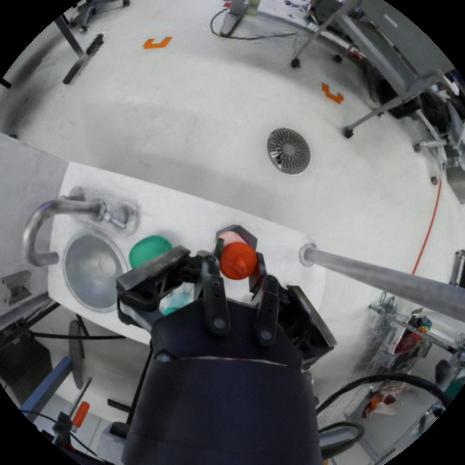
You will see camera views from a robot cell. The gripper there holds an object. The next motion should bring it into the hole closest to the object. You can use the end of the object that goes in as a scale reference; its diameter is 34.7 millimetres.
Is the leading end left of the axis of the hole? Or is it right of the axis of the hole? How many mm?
11.5 mm left
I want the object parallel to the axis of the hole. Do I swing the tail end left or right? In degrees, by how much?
1° right
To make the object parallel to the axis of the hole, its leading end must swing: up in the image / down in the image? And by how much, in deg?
4° down
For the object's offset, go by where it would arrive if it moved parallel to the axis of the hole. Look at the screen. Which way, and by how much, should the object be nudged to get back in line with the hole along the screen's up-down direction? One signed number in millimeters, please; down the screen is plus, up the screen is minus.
+6.2 mm
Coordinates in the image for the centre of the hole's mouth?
(237, 248)
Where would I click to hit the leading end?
(228, 244)
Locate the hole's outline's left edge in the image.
(223, 248)
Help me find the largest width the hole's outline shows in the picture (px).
27
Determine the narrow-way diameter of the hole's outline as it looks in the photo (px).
26
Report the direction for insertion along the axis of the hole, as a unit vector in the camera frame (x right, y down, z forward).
[-0.13, -0.06, 0.99]
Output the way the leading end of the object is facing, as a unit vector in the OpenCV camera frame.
[-0.11, -0.12, 0.99]
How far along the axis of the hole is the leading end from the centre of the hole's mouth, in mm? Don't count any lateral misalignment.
Can't tell exactly from nearly end-on: roughly 0 to 13 mm. A look from the side would help.
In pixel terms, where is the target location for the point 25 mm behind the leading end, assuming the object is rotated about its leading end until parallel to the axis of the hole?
(231, 246)
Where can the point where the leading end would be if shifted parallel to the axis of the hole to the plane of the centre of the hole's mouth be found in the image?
(228, 243)
